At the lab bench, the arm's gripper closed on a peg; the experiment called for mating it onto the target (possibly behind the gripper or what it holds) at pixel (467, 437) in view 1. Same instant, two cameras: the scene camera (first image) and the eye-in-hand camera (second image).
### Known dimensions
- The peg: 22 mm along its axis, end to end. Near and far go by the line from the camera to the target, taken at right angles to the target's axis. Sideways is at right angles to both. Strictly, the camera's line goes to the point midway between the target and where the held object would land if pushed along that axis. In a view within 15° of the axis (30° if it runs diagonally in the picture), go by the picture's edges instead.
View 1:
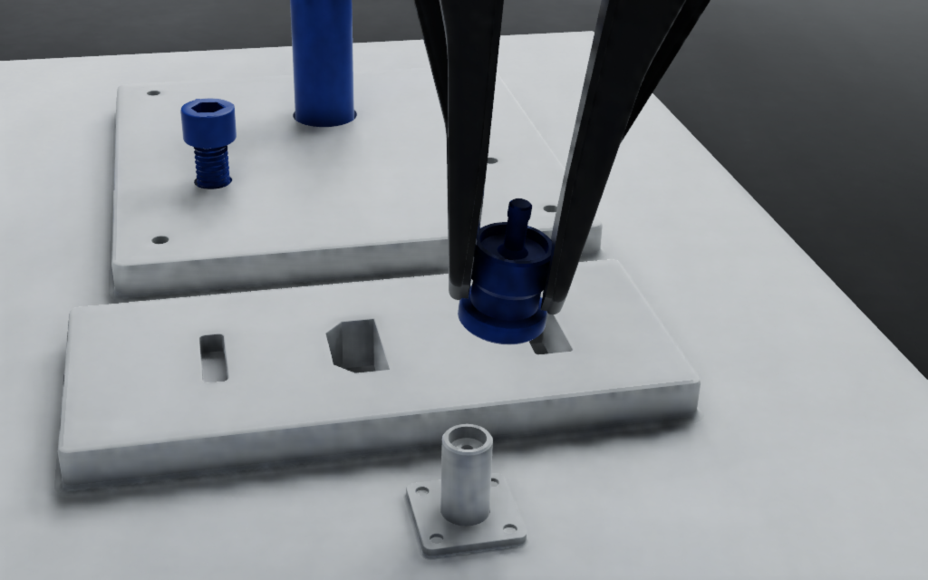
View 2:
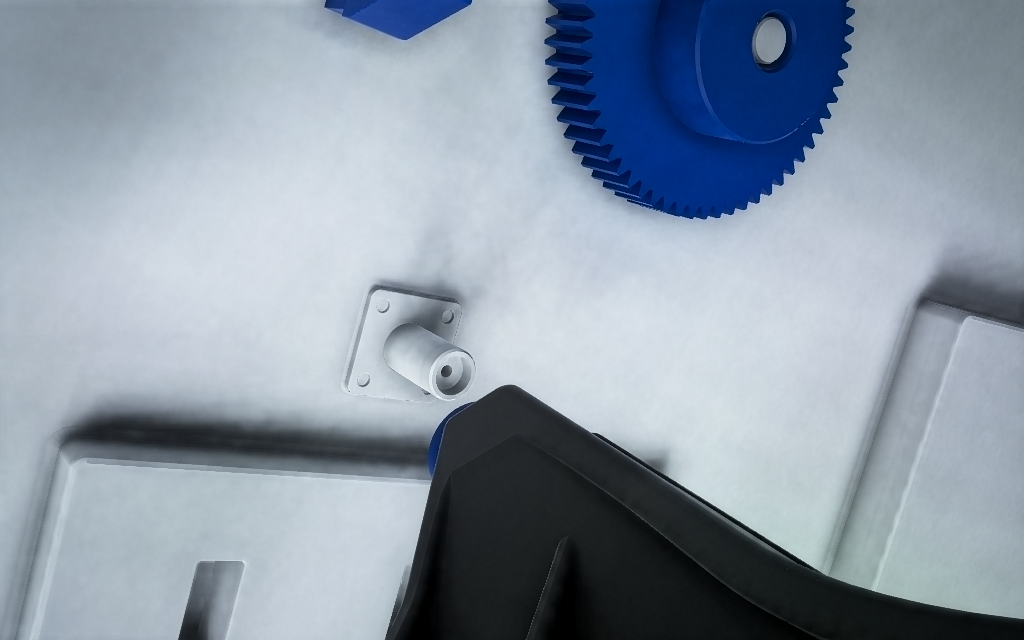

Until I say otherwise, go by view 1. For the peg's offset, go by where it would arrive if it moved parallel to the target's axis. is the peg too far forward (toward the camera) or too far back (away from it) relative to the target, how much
too far back, 7.2 mm
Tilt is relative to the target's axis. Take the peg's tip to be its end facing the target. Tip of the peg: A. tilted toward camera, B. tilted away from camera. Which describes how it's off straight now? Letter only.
B
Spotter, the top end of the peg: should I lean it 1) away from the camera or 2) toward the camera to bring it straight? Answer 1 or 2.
1
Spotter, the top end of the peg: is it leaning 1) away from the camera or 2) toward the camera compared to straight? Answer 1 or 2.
2
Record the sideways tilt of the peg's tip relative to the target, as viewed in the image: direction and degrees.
Left, 6°
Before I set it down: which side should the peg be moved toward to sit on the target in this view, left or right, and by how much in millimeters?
Left, 4.7 millimeters
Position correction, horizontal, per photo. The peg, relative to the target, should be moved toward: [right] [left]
Left
